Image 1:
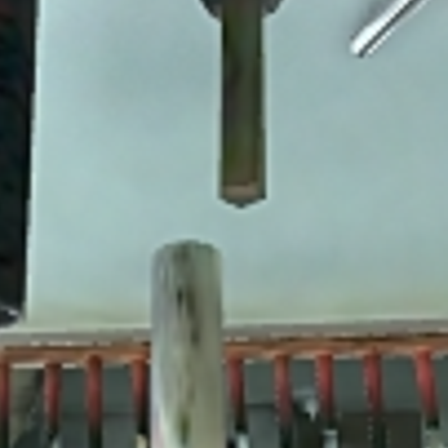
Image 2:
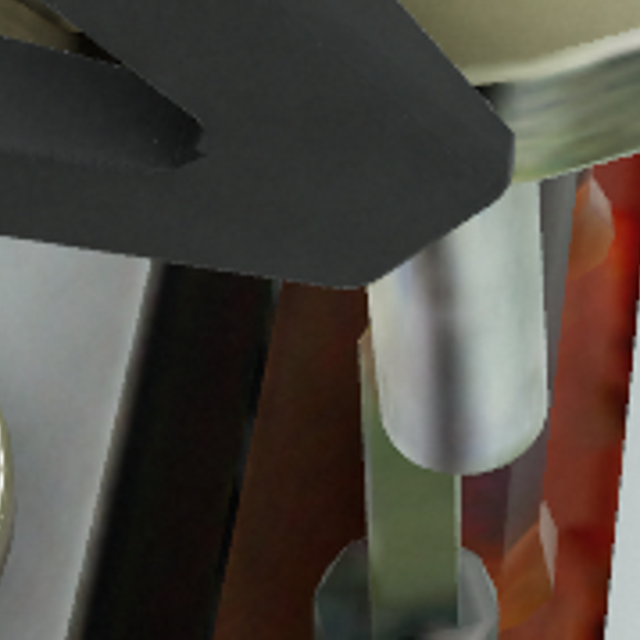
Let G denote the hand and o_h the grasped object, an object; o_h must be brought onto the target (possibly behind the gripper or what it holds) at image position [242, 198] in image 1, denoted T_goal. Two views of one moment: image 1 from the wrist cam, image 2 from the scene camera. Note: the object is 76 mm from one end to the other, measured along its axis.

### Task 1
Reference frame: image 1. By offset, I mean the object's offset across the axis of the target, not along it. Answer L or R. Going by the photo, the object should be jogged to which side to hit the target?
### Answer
R
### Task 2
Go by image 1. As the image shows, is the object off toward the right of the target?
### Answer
No
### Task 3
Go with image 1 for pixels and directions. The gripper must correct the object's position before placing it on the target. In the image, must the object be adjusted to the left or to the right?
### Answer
To the right
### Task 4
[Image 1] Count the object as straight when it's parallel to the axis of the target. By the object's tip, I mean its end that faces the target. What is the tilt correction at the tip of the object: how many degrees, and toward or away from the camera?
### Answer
5° toward the camera
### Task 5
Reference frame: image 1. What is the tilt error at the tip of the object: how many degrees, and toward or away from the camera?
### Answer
5° away from the camera
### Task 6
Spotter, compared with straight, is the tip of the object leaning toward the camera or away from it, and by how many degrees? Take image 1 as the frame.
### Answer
Away from the camera, 5°
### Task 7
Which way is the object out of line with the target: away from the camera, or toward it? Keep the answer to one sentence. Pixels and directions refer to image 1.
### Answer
It is out of line away from the camera.
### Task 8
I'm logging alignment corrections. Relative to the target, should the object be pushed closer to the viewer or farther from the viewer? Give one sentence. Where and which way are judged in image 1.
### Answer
It should be pushed closer to the viewer.
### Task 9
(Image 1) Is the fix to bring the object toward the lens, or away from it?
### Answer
Toward the lens, 5 mm.
